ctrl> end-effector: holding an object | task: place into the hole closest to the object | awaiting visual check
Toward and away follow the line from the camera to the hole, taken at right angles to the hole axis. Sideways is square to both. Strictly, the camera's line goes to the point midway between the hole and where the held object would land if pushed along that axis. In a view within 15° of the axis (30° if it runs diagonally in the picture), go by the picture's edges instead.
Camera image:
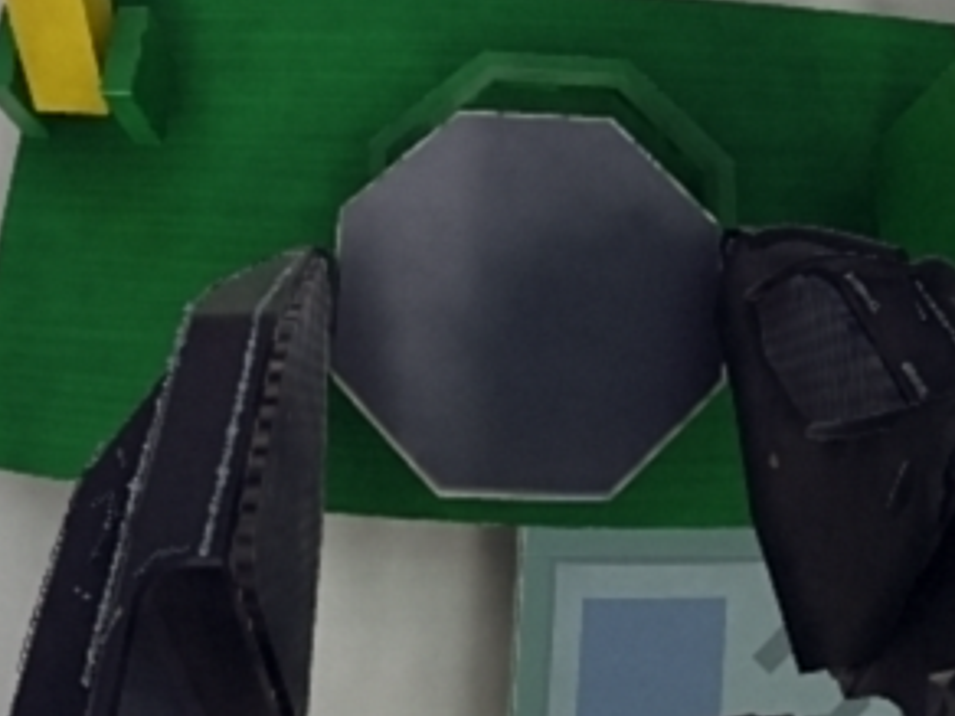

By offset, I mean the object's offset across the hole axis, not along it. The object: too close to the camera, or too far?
Too close
